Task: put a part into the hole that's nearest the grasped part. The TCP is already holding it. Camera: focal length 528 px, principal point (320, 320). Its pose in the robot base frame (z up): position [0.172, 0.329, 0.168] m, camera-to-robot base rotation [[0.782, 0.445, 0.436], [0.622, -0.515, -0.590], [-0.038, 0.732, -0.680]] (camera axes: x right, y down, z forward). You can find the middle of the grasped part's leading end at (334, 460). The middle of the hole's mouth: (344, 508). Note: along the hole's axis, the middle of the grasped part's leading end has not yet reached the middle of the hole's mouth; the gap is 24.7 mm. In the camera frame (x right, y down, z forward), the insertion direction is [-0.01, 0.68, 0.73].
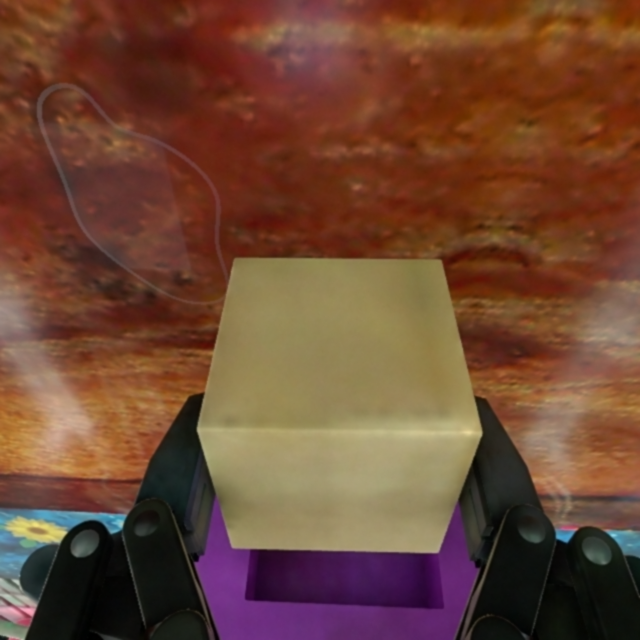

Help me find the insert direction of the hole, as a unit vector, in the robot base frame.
[0.61, -0.79, 0.00]

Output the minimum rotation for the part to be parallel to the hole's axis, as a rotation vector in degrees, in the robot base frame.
[2, 2, -1]

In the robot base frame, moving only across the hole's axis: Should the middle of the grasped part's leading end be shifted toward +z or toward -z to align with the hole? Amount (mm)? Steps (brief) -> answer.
Move to the right ≈ 4.6 mm, along [0.79, 0.61, 0.07]
Move away from the viewer ≈ -4.9 mm, along [0.05, 0.04, -1.00]
z: 4.6 × 0.07 + -4.9 × -1.0 = 5.2 mm
Answer: +z, 5.2 mm

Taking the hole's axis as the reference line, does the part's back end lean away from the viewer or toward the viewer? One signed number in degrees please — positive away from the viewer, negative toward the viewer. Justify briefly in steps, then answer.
If it were straight, the part would be seen about 28° from end-on
It's seen about 31° from end-on
Its back end leans 31 - 28 = 3° away from the viewer, so its leading end points toward the viewer
Answer: 3

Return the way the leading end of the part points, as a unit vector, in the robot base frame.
[0.62, -0.78, 0.05]

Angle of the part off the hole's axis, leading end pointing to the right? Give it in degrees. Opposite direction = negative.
1

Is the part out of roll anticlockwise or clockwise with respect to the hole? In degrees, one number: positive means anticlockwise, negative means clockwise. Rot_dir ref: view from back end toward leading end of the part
1

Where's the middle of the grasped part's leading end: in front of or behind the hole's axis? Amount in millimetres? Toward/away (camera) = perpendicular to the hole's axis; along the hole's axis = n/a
behind, 4.9 mm

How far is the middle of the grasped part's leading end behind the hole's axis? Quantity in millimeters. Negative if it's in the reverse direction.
4.9

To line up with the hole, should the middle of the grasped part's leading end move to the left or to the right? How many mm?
right, 4.6 mm

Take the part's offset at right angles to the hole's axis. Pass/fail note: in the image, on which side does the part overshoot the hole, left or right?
Left
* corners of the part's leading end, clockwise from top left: (253, 387), (416, 390), (438, 554), (230, 549)
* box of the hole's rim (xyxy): [243, 428, 444, 609]
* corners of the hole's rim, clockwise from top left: (264, 428), (424, 434), (444, 609), (243, 600)
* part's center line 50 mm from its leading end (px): (337, 358)
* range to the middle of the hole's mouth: 19.9 cm
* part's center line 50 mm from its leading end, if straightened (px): (340, 366)
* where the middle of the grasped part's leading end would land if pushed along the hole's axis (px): (332, 493)
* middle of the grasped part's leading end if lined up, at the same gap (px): (347, 475)
